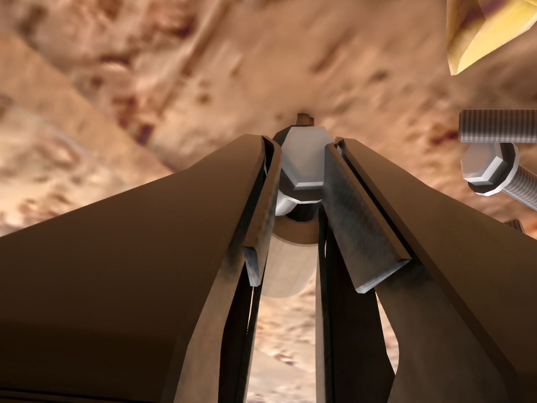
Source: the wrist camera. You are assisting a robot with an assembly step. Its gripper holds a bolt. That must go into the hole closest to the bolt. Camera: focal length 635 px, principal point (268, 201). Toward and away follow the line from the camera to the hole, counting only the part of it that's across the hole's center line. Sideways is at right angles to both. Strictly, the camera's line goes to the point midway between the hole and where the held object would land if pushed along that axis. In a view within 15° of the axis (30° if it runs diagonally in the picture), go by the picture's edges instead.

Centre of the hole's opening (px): (298, 204)
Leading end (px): (277, 199)
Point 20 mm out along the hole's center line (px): (330, 138)
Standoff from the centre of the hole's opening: 3 mm
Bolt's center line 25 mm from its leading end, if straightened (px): (315, 109)
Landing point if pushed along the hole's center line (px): (274, 208)
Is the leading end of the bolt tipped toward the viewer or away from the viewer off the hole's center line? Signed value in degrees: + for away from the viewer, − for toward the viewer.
+20
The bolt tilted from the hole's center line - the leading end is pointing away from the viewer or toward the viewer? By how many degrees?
Away, 20°
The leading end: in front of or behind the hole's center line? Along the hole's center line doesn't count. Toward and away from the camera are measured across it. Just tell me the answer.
In front
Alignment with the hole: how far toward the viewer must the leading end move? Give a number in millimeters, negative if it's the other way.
-3
